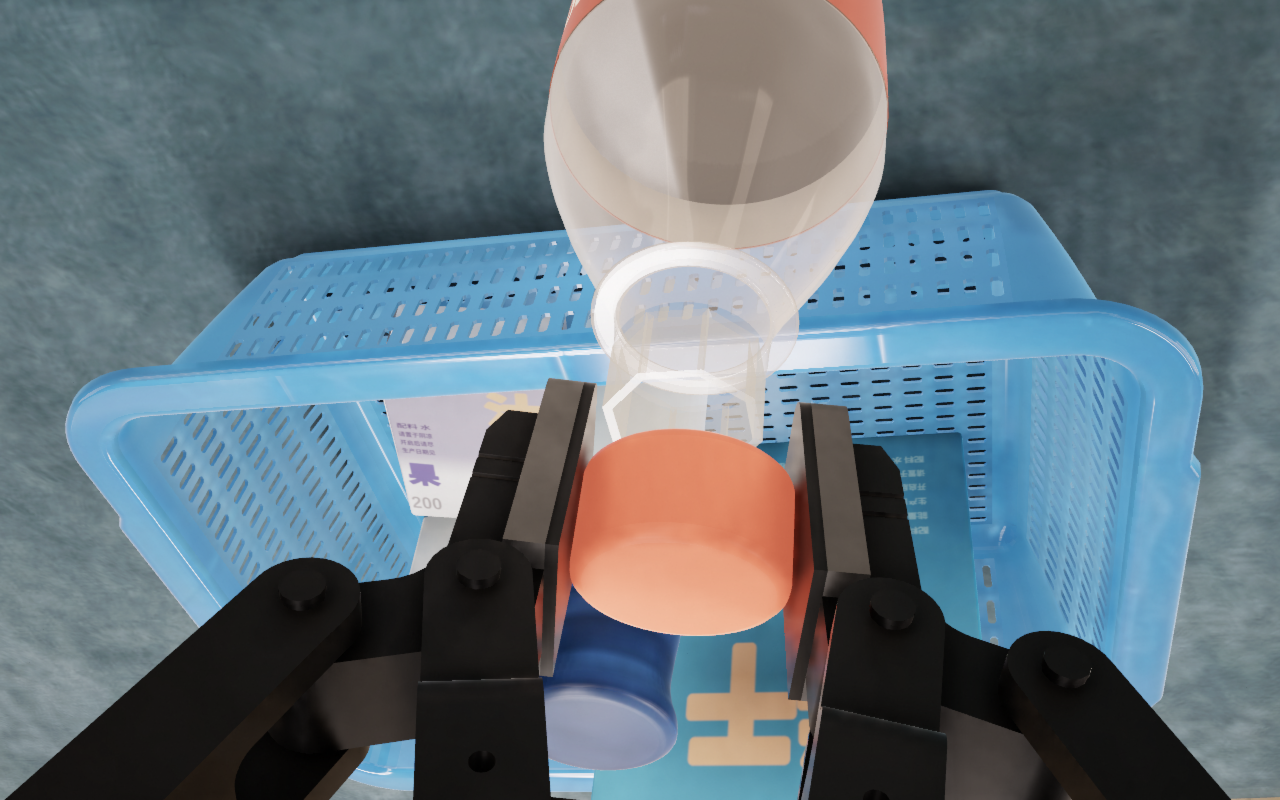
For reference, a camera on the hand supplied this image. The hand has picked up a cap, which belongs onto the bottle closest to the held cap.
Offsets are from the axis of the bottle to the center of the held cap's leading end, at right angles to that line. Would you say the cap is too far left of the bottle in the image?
No

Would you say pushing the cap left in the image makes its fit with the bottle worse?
No

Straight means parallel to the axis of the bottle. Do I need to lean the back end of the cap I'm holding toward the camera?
Yes.

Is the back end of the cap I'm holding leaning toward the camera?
No.

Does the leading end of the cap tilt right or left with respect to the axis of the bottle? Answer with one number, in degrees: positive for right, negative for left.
0

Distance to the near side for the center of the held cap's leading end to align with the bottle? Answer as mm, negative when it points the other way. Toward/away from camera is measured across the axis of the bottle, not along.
-3.2
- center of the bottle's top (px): [682, 425]
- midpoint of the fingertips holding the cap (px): [688, 470]
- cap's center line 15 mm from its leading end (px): [679, 579]
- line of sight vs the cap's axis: 58°
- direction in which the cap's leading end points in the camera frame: [0.10, -0.81, 0.58]
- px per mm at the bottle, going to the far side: 4.5
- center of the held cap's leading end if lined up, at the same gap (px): [675, 496]
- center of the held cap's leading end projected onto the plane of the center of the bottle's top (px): [695, 411]
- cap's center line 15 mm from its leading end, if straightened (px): [681, 572]
